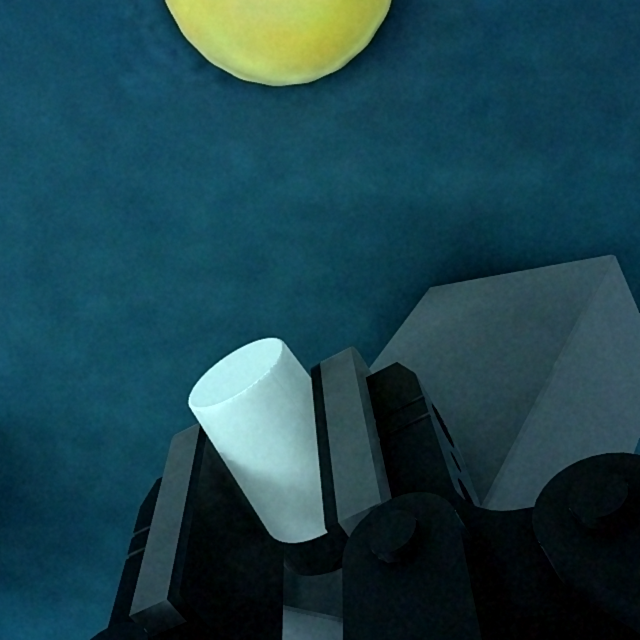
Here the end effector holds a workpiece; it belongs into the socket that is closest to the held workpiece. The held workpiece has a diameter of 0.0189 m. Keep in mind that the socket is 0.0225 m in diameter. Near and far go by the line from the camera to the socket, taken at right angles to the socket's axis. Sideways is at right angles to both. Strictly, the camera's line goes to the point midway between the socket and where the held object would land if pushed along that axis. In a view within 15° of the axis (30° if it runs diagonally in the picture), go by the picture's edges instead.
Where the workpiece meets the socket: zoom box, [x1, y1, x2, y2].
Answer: [180, 270, 550, 640]
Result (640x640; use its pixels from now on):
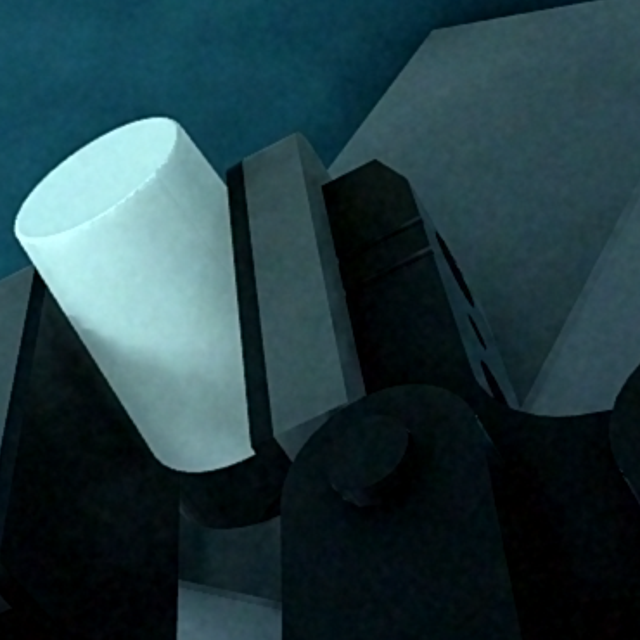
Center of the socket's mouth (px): (273, 432)
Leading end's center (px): (244, 390)
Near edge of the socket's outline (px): (315, 494)
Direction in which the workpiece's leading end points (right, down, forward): [0.49, 0.79, 0.35]
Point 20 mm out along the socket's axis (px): (164, 273)

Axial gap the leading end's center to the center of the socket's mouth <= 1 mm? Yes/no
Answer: No
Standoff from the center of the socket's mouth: 9.1 mm
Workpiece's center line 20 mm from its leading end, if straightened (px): (125, 216)
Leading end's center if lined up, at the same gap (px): (225, 362)
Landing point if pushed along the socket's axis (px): (293, 462)

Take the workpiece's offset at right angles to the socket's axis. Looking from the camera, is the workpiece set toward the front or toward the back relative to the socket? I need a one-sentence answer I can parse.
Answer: It is set toward the front.

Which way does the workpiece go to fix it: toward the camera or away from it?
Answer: Away from the camera, 5.7 mm.

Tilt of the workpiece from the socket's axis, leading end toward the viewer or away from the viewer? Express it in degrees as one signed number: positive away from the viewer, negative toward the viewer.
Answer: 0

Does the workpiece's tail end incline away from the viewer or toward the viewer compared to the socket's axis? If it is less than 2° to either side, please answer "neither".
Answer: neither
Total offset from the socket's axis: 5.7 mm
